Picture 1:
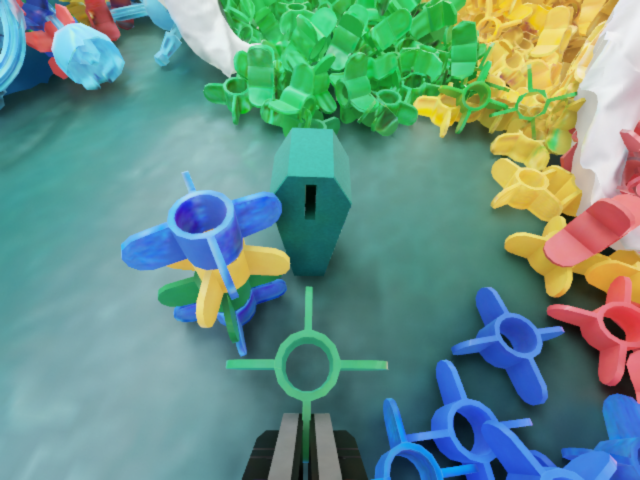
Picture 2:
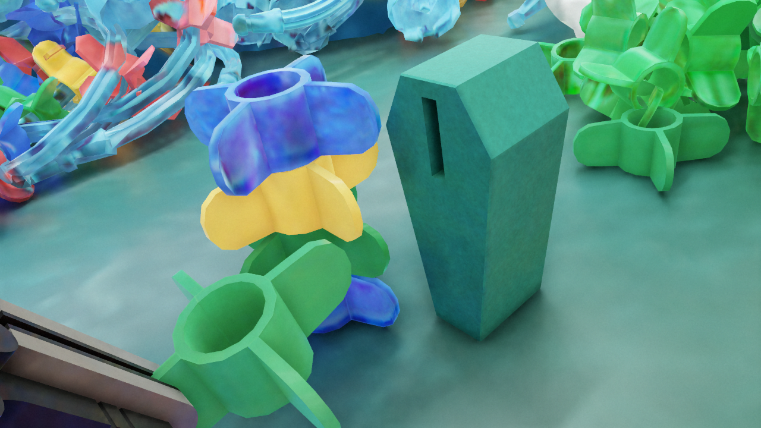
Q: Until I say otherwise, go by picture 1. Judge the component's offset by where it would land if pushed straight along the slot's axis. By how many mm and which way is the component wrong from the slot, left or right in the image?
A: 0.7 mm right

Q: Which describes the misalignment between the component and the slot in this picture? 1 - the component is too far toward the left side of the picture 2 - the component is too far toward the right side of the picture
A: 2

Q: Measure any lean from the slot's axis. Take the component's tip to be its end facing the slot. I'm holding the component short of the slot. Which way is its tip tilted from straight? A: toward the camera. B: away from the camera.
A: A

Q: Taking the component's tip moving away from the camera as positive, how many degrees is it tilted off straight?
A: -10°

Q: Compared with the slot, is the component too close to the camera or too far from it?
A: Too far

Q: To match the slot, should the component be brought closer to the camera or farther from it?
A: Closer

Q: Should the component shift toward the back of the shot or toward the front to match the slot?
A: Toward the front
